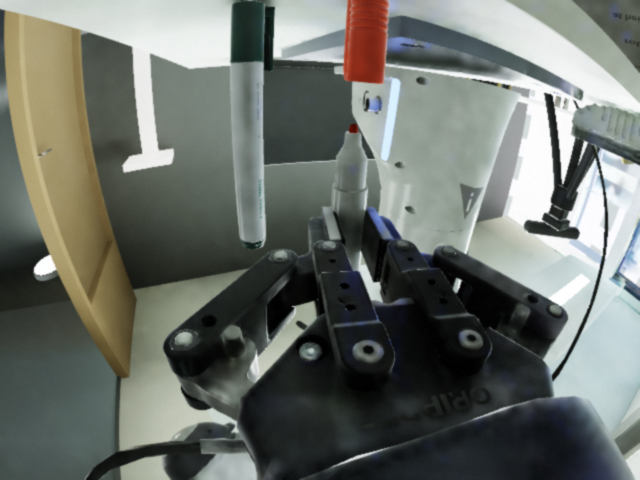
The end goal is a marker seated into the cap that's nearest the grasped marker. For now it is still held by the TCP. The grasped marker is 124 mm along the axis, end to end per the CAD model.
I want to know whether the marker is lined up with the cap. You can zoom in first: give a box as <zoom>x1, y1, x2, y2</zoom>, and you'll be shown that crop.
<zoom>300, 70, 420, 190</zoom>
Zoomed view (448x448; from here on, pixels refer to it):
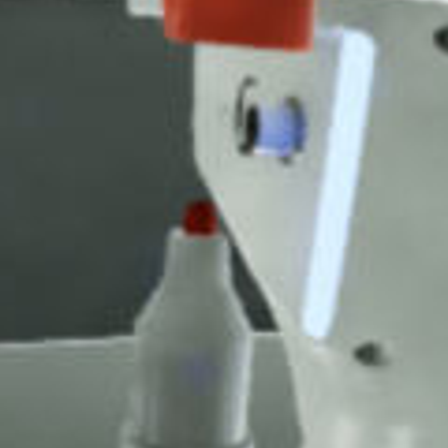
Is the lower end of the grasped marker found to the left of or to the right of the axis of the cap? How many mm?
Left, 4 mm
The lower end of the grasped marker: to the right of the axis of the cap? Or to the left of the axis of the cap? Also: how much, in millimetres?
Left, 4 mm
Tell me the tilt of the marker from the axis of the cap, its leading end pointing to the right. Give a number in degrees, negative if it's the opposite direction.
0
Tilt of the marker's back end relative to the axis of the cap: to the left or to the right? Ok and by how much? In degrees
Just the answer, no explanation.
0 degrees
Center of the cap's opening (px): x=241, y=45
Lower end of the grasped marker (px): x=201, y=201
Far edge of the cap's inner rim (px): x=240, y=44
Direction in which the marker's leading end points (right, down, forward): [0.02, -0.85, -0.53]
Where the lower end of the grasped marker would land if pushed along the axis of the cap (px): x=210, y=43
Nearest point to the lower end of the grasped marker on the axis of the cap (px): x=231, y=199
